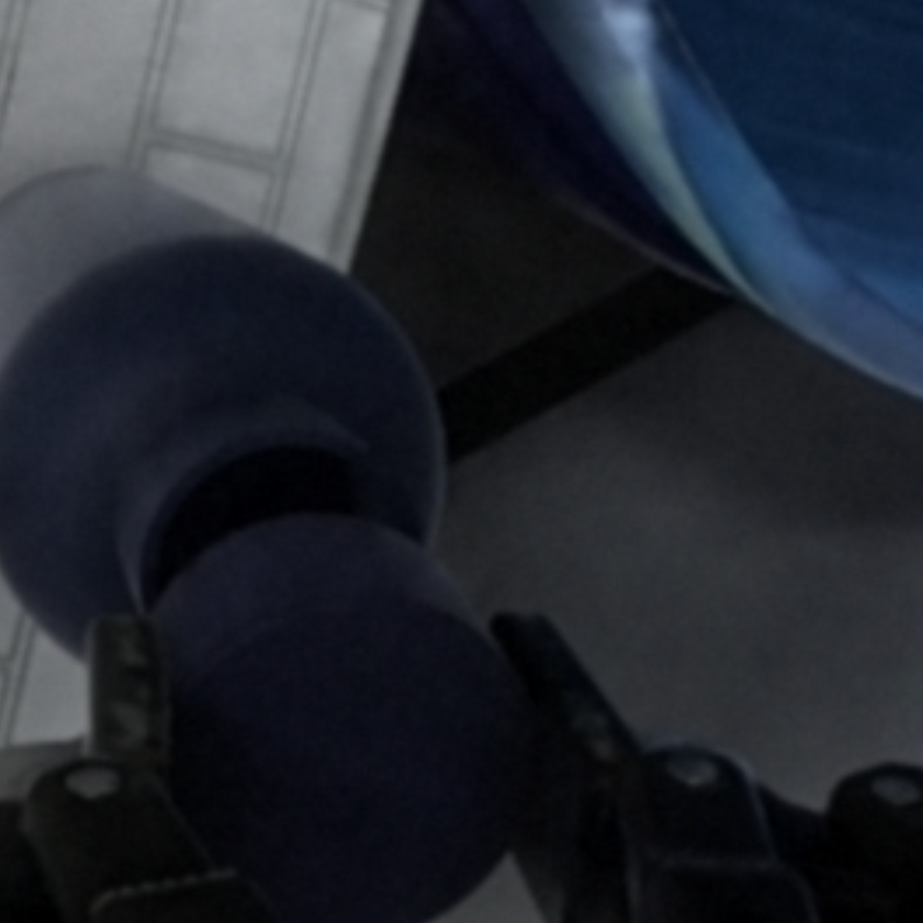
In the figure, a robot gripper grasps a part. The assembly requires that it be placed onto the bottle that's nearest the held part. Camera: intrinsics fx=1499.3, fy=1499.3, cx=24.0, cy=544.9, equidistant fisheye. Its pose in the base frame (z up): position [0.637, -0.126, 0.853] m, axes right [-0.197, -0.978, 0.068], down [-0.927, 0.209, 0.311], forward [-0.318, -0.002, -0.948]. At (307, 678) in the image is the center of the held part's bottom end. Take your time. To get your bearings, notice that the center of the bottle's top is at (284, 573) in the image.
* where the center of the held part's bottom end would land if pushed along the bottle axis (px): (290, 650)
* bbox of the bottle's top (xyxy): [137, 428, 426, 707]
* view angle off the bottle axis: 23.7°
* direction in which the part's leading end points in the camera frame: [0.02, -0.33, 0.94]
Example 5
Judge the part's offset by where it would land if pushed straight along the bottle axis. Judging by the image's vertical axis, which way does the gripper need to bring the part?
Up
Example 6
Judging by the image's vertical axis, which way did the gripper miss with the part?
Down
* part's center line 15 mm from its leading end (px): (327, 734)
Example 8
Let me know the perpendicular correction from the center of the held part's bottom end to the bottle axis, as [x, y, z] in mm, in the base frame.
[10.3, -0.7, 0.0]
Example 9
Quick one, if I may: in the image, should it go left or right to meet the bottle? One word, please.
left
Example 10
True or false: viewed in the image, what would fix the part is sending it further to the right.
False
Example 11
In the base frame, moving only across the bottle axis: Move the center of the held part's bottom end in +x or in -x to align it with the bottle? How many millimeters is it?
10.3 mm +x
